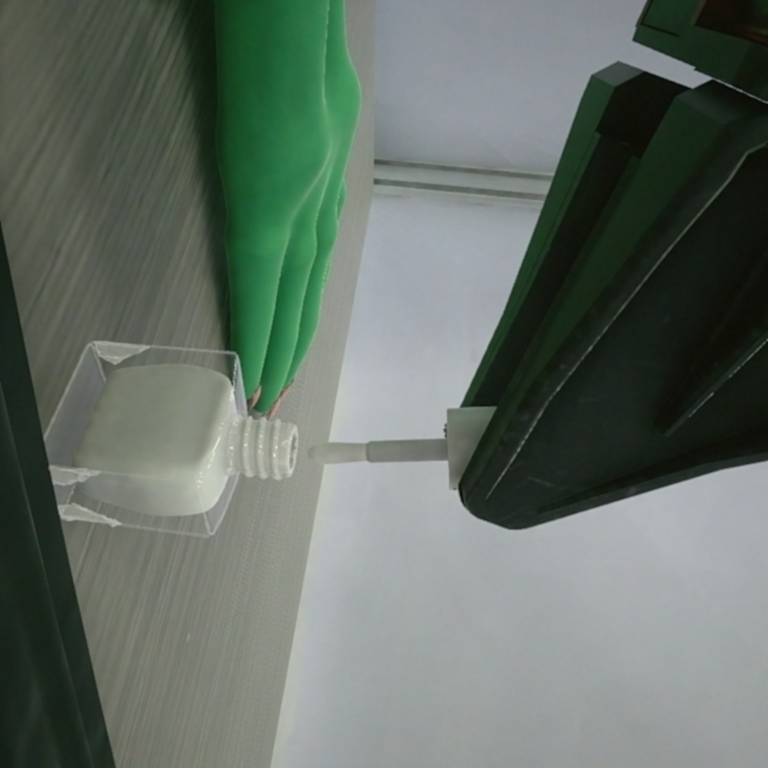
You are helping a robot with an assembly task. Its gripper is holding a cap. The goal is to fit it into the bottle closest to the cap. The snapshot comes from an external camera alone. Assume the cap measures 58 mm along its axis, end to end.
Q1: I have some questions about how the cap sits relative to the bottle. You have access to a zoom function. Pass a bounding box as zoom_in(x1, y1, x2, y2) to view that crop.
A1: zoom_in(230, 340, 450, 560)
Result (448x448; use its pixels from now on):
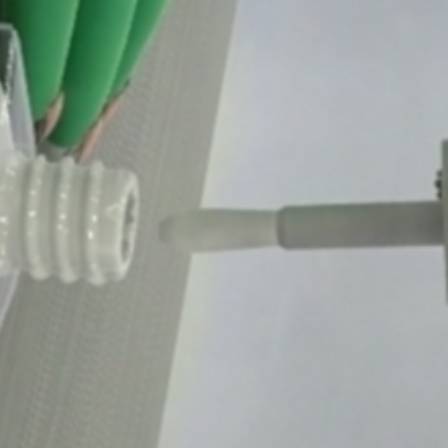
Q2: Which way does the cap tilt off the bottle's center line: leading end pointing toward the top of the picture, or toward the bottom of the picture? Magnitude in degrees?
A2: Down, 8°
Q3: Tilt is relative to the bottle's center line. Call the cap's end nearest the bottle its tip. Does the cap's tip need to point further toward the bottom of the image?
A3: No
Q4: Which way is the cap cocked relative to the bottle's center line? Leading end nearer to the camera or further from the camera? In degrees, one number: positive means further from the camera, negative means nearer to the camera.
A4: 2
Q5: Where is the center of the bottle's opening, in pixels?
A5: (129,226)
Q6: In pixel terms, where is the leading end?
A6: (159,232)
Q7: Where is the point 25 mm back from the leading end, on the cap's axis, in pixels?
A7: (421,223)
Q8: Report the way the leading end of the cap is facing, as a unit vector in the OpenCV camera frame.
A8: [-1.00, 0.04, 0.07]
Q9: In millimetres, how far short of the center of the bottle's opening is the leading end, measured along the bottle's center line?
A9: 2.9 mm
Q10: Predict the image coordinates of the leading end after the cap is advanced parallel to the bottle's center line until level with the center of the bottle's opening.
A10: (129,228)
